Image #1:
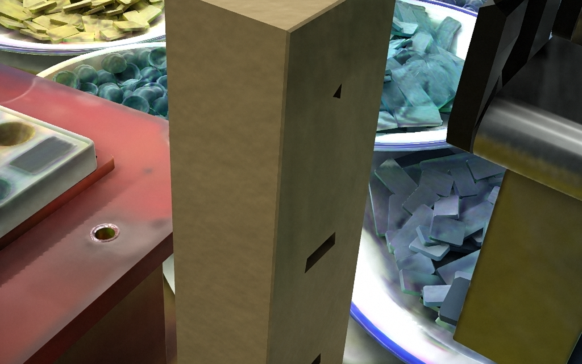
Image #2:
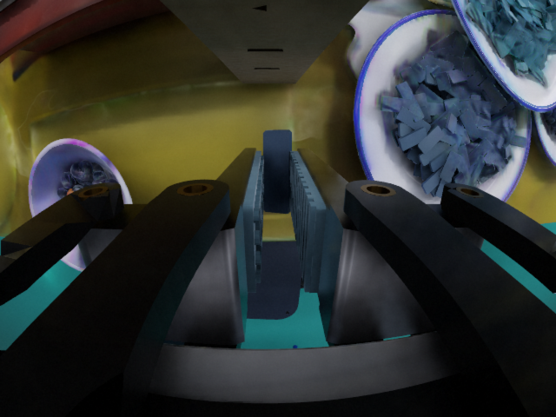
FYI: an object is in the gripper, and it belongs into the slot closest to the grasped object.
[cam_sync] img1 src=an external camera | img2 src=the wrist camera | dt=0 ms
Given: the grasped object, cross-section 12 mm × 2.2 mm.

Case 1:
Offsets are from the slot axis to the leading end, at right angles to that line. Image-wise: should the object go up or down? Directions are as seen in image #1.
Down
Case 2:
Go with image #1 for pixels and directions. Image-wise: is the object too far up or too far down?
Too far up
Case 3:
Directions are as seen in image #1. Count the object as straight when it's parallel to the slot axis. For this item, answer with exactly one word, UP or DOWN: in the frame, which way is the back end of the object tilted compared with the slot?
UP
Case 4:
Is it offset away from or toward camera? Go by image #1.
Away
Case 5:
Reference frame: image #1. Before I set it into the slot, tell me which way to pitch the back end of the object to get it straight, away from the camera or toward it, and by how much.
Away from the camera by 5°
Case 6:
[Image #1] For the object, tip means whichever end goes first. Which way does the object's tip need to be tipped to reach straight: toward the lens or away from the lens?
Toward the lens, by 5°.
